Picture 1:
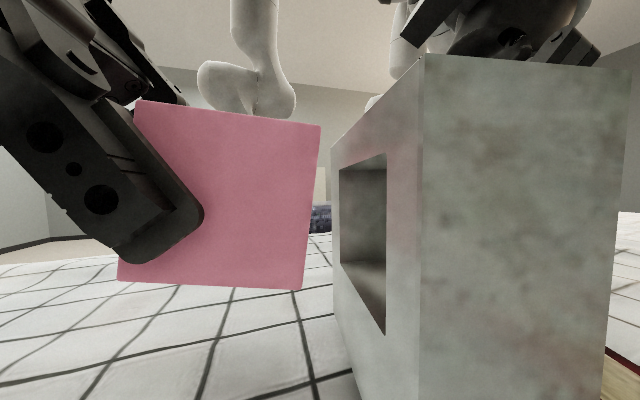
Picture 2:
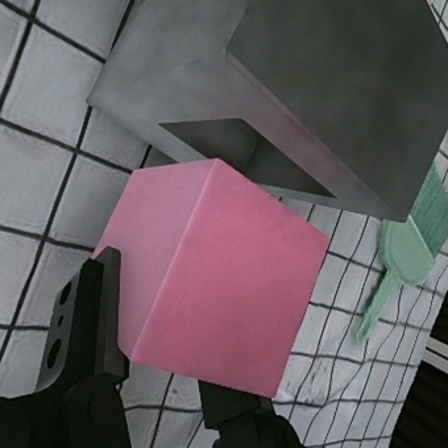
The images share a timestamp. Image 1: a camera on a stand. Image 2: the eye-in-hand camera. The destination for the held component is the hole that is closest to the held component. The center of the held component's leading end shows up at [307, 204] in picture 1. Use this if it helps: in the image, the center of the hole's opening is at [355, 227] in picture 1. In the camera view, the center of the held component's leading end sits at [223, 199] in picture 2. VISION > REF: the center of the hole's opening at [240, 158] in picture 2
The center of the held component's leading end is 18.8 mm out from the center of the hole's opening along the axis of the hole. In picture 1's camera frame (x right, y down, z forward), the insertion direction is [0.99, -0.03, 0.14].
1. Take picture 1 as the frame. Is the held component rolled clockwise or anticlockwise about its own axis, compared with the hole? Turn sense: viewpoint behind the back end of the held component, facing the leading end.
Anticlockwise
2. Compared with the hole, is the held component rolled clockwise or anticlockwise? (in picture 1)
Anticlockwise
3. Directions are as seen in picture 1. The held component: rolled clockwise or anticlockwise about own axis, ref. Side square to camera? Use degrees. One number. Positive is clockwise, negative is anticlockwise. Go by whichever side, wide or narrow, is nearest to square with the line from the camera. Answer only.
3
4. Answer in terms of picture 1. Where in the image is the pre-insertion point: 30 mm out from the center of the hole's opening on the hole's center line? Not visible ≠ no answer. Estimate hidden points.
[281, 232]
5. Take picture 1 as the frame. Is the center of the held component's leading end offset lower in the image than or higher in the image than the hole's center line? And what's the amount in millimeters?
11 mm higher
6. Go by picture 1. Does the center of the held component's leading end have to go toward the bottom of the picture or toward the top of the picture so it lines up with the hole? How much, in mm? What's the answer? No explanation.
11 mm down
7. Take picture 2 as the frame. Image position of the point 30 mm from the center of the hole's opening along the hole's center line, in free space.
[205, 227]
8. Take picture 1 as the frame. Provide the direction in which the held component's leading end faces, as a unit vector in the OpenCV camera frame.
[0.99, 0.12, 0.12]
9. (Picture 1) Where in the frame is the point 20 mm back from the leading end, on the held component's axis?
[260, 198]
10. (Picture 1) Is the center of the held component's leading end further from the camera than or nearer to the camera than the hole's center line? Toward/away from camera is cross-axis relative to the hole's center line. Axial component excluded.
Further
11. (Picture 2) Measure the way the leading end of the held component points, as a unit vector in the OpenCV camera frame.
[0.40, -0.89, 0.20]
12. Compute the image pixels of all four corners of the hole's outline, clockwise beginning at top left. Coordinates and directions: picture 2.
[156, 123], [242, 117], [338, 198], [238, 179]
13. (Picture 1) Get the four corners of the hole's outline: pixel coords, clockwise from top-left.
[338, 169], [386, 151], [386, 338], [340, 263]
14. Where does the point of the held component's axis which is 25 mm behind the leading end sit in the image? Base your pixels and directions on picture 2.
[195, 267]
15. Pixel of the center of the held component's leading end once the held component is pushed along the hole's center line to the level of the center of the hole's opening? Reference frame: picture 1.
[350, 203]
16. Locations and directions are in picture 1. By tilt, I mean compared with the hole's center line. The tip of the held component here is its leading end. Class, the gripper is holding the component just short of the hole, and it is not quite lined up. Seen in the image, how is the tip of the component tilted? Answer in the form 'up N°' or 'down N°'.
down 9°
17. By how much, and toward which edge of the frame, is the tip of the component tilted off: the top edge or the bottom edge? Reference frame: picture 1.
9° toward the bottom edge
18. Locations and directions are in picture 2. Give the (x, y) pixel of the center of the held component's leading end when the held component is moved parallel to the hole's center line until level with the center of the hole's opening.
[247, 151]
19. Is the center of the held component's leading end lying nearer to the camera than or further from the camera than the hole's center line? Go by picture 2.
Nearer
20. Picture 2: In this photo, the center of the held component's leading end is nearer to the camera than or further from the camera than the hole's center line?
Nearer
